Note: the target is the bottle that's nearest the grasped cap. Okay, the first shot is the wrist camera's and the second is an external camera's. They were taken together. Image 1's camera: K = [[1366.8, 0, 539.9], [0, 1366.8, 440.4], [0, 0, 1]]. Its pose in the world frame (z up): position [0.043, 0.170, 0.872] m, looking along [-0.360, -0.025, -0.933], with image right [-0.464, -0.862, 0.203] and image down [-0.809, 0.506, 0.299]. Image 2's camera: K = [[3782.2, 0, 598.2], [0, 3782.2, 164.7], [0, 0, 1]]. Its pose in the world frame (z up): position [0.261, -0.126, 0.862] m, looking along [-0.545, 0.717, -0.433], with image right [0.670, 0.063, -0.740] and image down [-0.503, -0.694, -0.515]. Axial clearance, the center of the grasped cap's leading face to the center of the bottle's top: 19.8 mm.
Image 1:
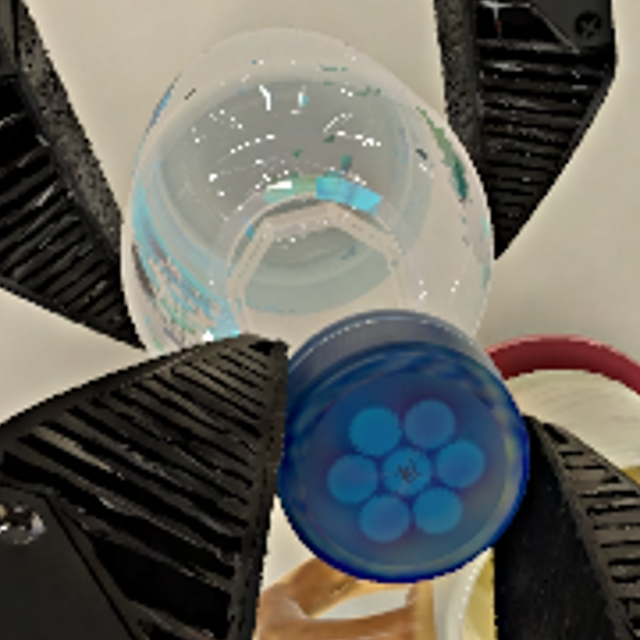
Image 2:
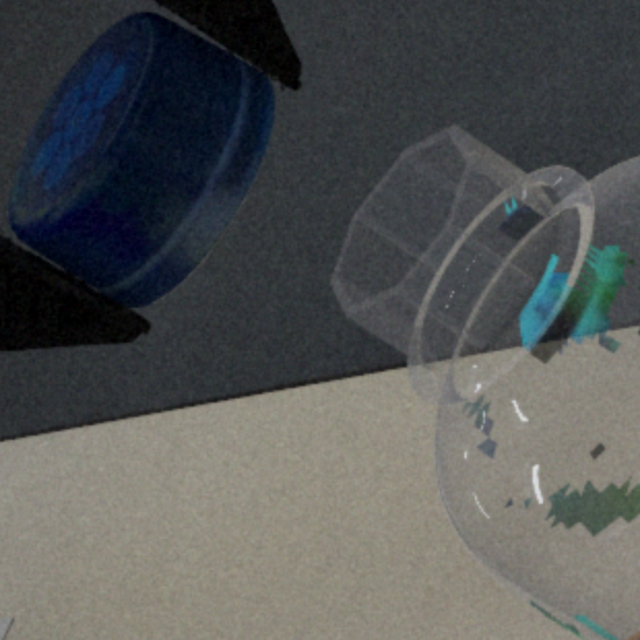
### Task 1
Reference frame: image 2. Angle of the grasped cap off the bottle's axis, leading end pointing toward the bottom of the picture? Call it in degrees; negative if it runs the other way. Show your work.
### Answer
Leading end at (196, 190)
10 mm back along its center line: (125, 148)
If it were straight, that would be at (127, 145)
The difference has a component of 3.5 px toward the bottom of the picture
At about 8.78 px/mm, that's 3.5 / 8.78 = 0.4 mm
Its back end leans asin(0.4 / 10) = 2° that way, so its leading end points toward the top of the picture
Final answer: -2
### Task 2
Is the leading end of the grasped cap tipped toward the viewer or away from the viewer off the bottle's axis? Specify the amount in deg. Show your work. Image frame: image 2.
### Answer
Leading end at (196, 190)
10 mm back along its center line: (125, 148)
If it were straight, that would be at (127, 145)
The difference has a component of 0.6 px away from the viewer
At about 2.96 px/mm, that's 0.6 / 2.96 = 0.2 mm
Its back end leans asin(0.2 / 10) = 1° that way, so its leading end points toward the viewer
Final answer: toward, 1 degree
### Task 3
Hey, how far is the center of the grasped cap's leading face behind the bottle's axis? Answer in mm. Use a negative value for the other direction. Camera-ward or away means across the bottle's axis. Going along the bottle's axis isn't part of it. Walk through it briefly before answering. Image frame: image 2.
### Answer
Image 2: leading end at (196, 190), bottle at (401, 219)
Image 1: leading end at (388, 426), bottle at (324, 307)
Let g be the gap along the axis, d the offset away from image 2's camera, and s the offset downward in image 2
s ≈ 10.2 mm
In image 2 it looks 21.5 mm out along the axis: 0.92 g + 0.4 d - 0.01 s = 21.5
In image 1 it looks 16.5 mm out along the axis: 0.21 g + 0.82 d + 0.53 s = 16.5
Solving: g = 19.8 mm, d = 8.5 mm
Final answer: 8.5
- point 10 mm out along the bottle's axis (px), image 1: (328, 323)
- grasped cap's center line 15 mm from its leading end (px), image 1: (405, 467)
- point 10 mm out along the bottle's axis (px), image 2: (334, 175)
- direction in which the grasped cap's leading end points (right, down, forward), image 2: [0.77, 0.49, 0.42]
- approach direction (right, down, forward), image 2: [0.74, 0.52, 0.43]
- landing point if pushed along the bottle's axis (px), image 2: (328, 277)
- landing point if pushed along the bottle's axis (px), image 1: (374, 386)
